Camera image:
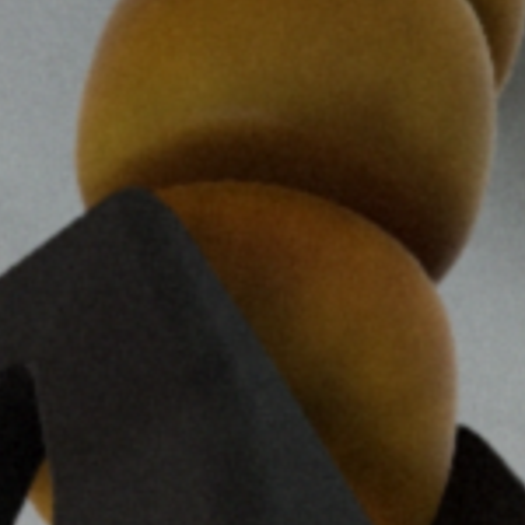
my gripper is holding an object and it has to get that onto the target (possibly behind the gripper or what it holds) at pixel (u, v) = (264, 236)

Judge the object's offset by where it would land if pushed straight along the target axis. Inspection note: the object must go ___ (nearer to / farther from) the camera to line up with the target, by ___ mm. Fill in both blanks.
Nearer to, 5.4 mm
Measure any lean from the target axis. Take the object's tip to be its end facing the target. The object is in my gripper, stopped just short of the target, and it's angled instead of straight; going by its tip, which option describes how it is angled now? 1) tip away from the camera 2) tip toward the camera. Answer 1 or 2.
1
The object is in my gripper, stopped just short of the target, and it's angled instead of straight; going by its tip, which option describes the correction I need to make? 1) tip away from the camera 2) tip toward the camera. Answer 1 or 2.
2
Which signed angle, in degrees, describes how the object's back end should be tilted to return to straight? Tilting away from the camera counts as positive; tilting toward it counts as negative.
+4°
